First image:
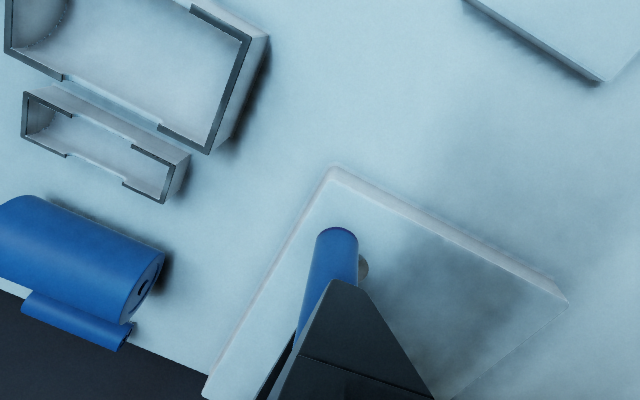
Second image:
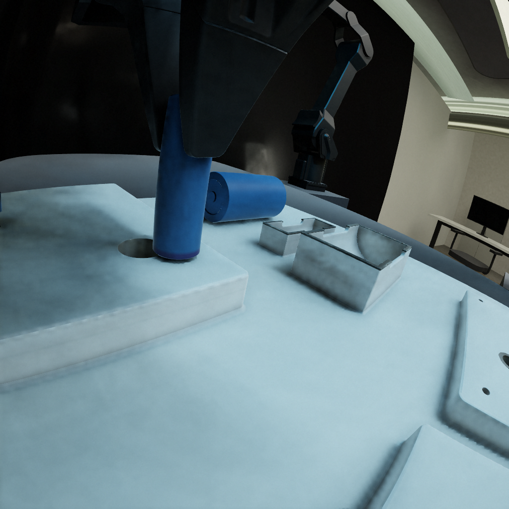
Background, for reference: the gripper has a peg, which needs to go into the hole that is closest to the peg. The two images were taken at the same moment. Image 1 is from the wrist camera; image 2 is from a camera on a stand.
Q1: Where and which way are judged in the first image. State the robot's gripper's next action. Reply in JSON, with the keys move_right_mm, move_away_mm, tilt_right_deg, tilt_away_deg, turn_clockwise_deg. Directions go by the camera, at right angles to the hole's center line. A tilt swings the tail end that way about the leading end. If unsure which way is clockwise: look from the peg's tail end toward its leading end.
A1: {"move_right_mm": 4.4, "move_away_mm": 11.8, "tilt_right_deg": 0, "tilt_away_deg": -1, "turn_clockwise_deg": 0}
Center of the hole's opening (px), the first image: (346, 268)
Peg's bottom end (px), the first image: (337, 244)
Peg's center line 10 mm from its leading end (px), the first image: (335, 261)
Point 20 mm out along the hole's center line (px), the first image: (344, 306)
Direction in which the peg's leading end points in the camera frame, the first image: [0.11, -0.47, 0.87]
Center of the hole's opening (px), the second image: (141, 247)
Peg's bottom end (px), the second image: (176, 250)
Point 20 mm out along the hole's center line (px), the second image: (144, 189)
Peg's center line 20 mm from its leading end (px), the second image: (181, 191)
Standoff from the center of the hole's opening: 1.2 mm
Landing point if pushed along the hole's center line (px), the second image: (175, 253)
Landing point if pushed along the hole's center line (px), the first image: (337, 242)
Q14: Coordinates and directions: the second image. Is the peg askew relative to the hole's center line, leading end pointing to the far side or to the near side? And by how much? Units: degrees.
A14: Near side, 1 degree
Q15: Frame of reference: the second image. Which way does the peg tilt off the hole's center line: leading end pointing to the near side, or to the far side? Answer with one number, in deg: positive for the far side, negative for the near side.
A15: -1
